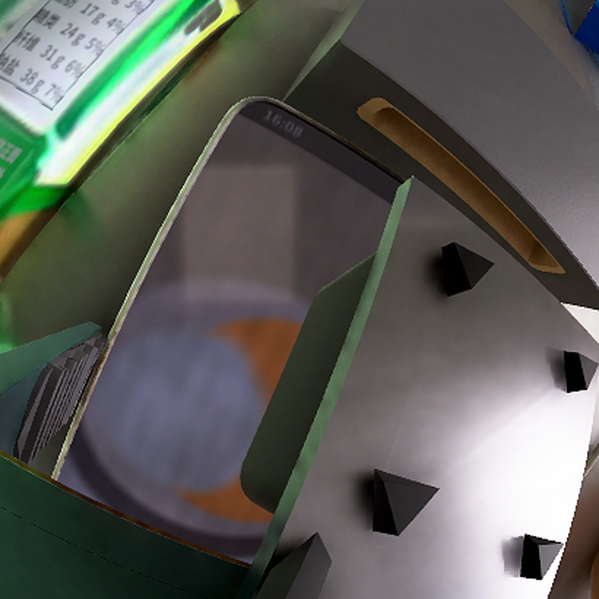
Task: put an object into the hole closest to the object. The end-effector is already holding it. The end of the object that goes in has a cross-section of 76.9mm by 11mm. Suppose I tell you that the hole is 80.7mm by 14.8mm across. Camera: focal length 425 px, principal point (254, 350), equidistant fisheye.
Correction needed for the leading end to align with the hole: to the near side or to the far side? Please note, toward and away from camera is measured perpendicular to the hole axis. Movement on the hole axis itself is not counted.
Far side
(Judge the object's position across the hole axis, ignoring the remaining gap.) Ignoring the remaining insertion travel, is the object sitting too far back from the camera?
No.
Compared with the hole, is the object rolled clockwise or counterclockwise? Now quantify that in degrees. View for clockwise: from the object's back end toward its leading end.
6° counterclockwise
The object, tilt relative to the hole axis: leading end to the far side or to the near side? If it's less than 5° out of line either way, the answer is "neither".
Near side
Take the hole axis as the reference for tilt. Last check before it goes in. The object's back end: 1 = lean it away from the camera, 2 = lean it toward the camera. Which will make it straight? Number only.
2
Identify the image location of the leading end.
(369, 158)
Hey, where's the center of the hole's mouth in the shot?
(476, 195)
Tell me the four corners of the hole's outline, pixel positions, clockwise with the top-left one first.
(364, 119), (389, 104), (561, 268), (531, 264)
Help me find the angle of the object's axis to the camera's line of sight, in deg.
72
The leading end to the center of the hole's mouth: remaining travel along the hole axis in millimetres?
13 mm
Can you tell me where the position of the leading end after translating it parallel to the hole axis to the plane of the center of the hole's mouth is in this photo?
(388, 124)
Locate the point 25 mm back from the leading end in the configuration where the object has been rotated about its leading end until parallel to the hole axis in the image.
(328, 235)
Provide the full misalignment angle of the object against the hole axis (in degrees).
7
